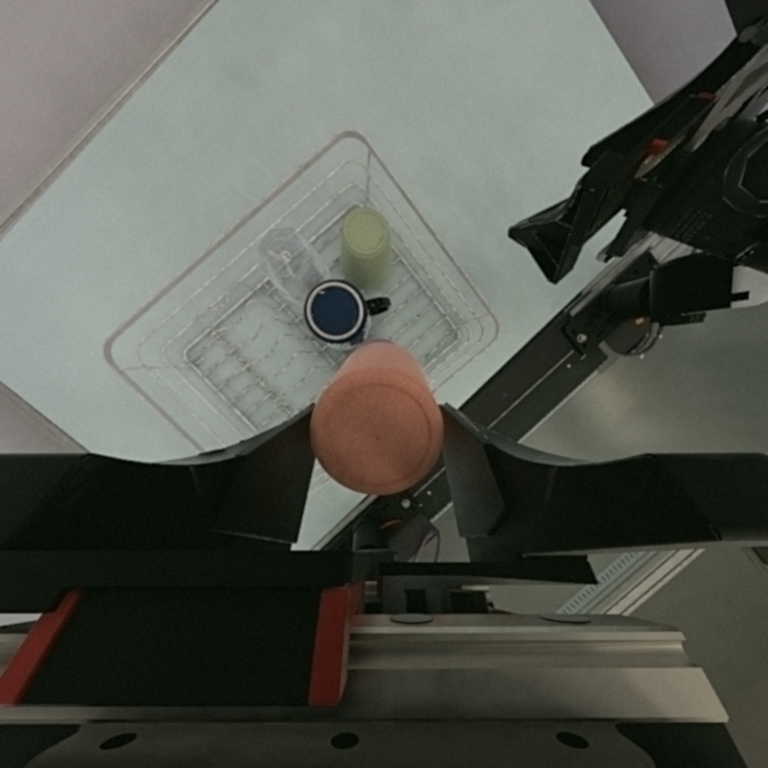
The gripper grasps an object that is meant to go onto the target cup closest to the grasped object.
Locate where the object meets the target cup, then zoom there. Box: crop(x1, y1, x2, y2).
crop(310, 310, 460, 460)
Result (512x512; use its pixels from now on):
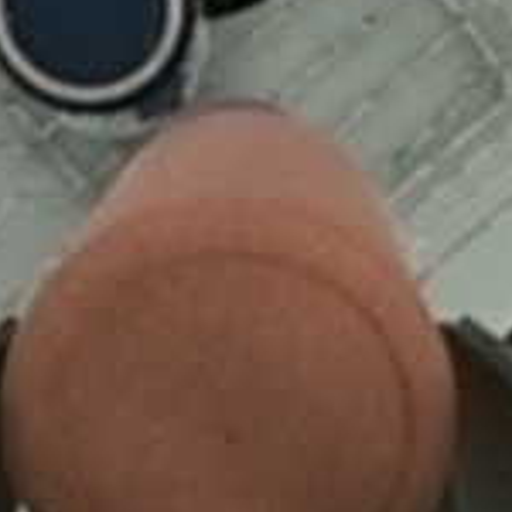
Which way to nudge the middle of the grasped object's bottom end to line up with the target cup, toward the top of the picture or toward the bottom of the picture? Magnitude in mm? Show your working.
Leading end at x=243, y=255, target cup at x=245, y=193
Gap along the axis ≈ 23.9 mm
Pushed straight on, it lands at x=239, y=246
Its miss has a component of 52.8 px toward the bottom of the picture
Scale that way ≈ 3.0 px/mm
Offset = 52.8 / 3.0 = 17.6 mm
Answer: up, 17.6 mm
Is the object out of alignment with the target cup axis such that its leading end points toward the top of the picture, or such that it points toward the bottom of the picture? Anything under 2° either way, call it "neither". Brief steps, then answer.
Leading end at x=243, y=255
50 mm back along its center line: x=239, y=295
If it were straight, that would be at x=253, y=279
The difference has a component of 15.6 px toward the bottom of the picture
At about 4.12 px/mm, that's 15.6 / 4.12 = 3.8 mm
Its back end leans asin(3.8 / 50) = 4° that way, so its leading end points toward the top of the picture
Answer: up
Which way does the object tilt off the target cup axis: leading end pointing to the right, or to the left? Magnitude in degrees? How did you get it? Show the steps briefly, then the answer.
Leading end at x=243, y=255
50 mm back along its center line: x=239, y=295
If it were straight, that would be at x=253, y=279
The difference has a component of 14.1 px to the left
At about 4.16 px/mm, that's 14.1 / 4.16 = 3.4 mm
Its back end leans asin(3.4 / 50) = 4° that way, so its leading end points to the right
Answer: right, 4°
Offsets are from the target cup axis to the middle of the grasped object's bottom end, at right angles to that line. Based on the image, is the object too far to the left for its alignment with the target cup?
Yes
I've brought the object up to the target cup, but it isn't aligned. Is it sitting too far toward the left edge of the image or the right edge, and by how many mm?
The left edge, 2.0 mm
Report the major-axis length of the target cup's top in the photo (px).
179 px
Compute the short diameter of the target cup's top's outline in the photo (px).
175 px
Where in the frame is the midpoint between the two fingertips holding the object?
x=233, y=305
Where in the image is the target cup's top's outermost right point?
x=334, y=193
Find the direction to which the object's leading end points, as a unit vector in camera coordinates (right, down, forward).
[0.01, -0.19, 0.98]
